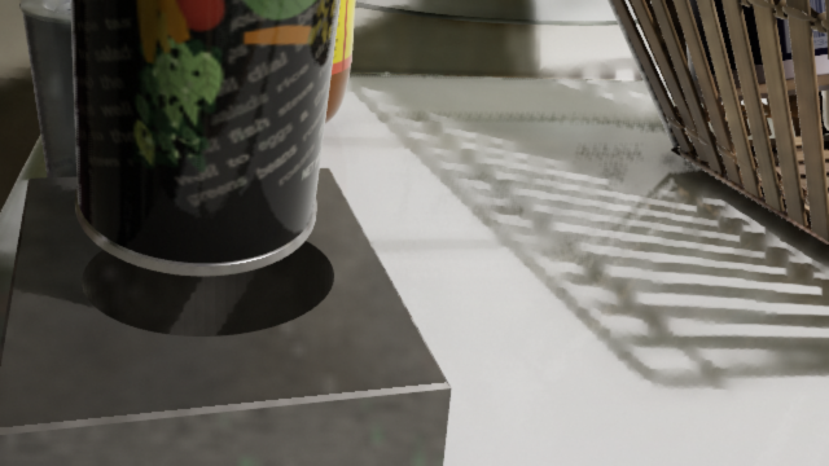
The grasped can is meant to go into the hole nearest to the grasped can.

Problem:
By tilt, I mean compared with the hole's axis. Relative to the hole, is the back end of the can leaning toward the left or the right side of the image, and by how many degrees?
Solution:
Toward the right side, 3 degrees
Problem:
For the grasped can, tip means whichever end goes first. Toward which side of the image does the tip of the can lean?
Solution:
Left
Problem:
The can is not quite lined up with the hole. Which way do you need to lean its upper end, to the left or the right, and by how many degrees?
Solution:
To the left, 3°
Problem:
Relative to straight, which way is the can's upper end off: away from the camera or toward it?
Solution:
Its upper end is off toward the camera.
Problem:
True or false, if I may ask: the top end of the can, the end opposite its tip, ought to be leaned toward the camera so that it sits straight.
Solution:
False
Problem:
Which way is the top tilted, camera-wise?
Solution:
Toward the camera.
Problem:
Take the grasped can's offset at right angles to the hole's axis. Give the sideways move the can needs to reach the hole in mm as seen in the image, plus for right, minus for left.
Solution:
+1.9 mm
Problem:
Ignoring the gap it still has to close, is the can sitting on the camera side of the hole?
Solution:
No
